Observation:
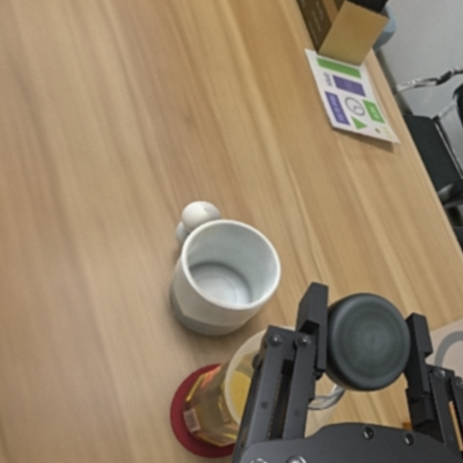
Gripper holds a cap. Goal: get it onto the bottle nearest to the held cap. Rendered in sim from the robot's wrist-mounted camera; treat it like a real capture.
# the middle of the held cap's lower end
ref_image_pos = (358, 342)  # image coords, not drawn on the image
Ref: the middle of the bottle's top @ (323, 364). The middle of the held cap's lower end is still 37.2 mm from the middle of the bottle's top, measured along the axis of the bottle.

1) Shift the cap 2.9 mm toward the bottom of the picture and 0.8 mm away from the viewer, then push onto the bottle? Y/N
No. Swing the cap's rear end 6° toward the top of the picture and 8° away from the viewer, pivoting on its leading end. Then make that move, and slide it straight on.
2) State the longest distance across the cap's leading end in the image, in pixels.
96 px
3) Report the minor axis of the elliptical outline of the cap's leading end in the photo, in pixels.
83 px
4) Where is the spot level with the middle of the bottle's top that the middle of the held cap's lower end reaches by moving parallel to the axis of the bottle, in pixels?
(319, 359)
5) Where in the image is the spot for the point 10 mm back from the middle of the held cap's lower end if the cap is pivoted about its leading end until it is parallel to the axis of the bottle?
(371, 337)
